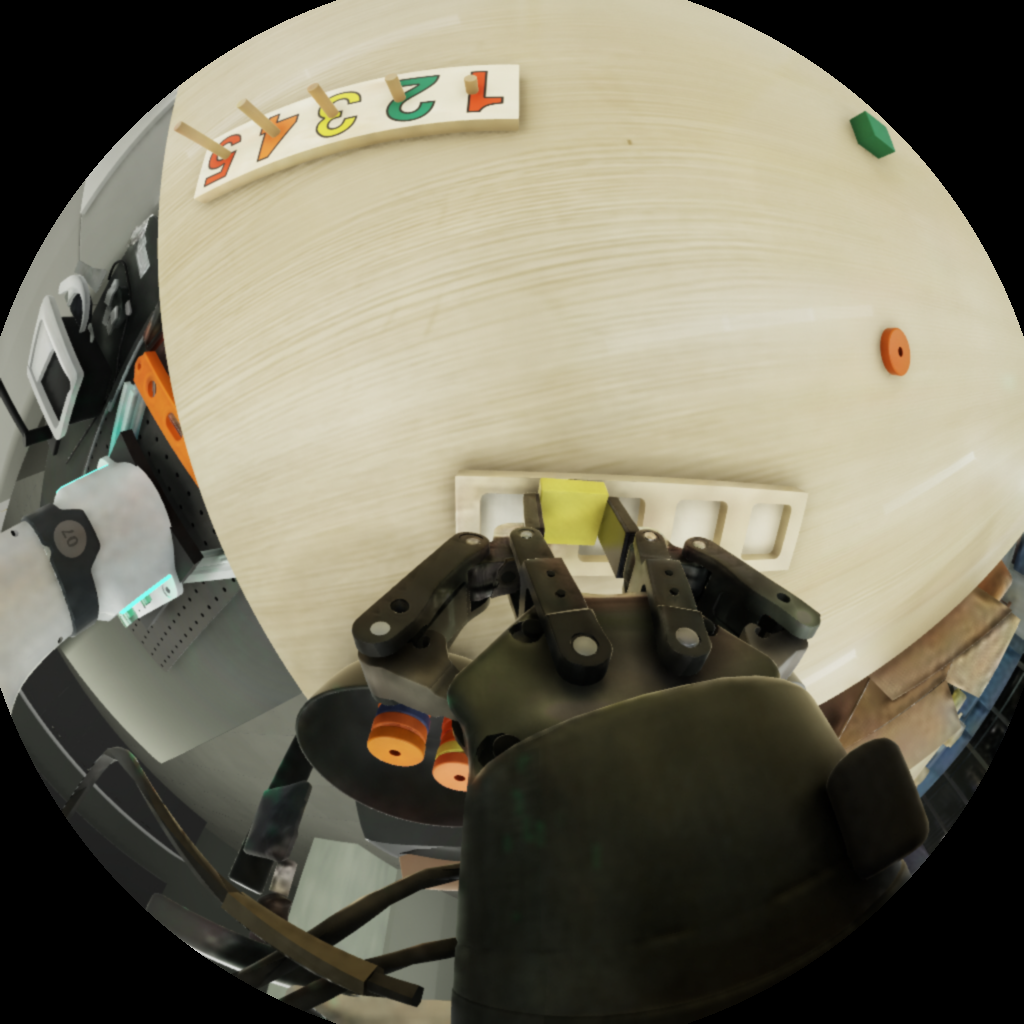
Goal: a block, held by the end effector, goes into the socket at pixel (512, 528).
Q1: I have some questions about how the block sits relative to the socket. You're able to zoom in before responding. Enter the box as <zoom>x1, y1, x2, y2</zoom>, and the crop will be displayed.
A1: <zoom>380, 350, 630, 600</zoom>
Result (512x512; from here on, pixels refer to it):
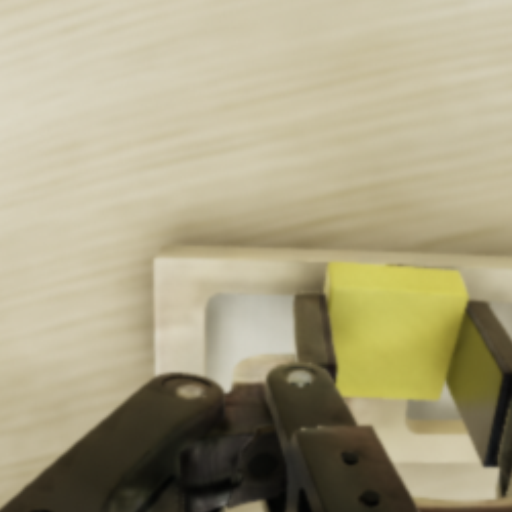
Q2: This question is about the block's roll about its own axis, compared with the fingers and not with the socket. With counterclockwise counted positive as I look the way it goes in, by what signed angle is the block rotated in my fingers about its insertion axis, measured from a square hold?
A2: -2°
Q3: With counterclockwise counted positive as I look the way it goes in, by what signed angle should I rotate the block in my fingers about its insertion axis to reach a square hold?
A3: 2°
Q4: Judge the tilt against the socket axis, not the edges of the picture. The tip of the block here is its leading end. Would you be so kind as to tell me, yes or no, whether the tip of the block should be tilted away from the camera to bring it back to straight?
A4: Yes
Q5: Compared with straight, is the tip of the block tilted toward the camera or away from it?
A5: The tip is tilted 19° toward the camera.
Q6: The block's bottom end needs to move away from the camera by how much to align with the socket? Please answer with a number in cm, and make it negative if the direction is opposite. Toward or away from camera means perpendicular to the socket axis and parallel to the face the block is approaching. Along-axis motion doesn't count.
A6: 0.83
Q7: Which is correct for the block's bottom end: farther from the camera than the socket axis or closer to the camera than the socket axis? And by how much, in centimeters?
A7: closer, 0.83 cm
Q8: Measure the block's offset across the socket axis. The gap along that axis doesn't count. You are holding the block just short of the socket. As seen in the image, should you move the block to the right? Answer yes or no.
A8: No
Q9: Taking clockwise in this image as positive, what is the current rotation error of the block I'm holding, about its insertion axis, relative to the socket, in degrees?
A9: +2°
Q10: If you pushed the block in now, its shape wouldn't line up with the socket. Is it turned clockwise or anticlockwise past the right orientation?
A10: It's turned clockwise past it.
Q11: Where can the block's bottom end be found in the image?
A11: (383, 319)
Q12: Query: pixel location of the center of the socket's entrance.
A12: (272, 365)
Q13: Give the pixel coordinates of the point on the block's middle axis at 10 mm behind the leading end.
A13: (389, 346)
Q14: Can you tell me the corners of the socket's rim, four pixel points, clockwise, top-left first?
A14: (204, 292), (344, 297), (334, 433), (203, 429)
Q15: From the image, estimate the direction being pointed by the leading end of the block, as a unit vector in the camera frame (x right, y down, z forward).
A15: [-0.01, -0.61, 0.79]
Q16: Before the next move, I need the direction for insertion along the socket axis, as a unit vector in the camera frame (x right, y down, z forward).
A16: [0.00, -0.32, 0.95]
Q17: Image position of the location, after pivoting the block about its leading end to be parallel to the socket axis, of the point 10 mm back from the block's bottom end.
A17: (390, 333)
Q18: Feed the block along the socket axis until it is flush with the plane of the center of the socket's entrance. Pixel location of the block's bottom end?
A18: (379, 310)
